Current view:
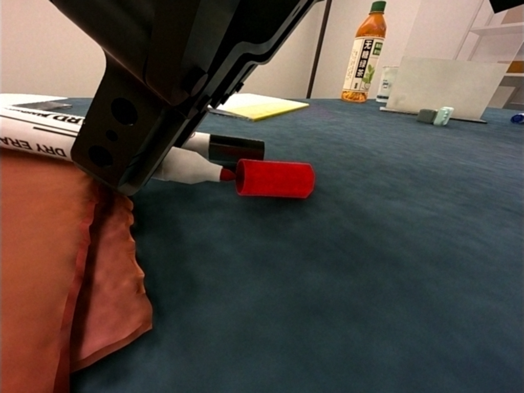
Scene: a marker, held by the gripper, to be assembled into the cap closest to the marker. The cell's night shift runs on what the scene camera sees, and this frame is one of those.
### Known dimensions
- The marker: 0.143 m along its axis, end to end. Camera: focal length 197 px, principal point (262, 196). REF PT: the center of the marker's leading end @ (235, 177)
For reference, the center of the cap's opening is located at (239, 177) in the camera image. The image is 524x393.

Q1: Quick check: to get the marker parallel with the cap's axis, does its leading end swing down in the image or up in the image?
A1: Up
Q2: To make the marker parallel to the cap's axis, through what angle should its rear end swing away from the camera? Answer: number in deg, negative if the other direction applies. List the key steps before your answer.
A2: If it were straight, the marker would be seen about 75° from end-on
It's seen about 94° from end-on
Its rear end leans 94 - 75 = 19° away from the camera, so its leading end points toward the camera
Answer: -19
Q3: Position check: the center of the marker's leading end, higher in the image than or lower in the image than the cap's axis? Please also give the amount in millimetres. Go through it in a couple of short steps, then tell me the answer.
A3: Leading end at (235, 177), cap at (239, 177)
Gap along the axis ≈ 1.7 mm
Pushed straight in, it lands at (239, 177)
Its miss has a component of 0.7 px down in the image
Scale that way ≈ 2.46 px/mm
Offset = 0.7 / 2.46 = 0.3 mm
Answer: Lower, 0.3 mm
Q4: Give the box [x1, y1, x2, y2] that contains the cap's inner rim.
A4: [235, 160, 244, 192]
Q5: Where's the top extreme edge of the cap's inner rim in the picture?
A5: (240, 160)
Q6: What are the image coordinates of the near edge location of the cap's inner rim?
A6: (244, 177)
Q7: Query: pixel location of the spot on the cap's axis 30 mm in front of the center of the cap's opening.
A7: (156, 172)
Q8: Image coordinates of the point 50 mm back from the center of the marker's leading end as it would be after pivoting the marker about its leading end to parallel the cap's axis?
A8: (77, 168)
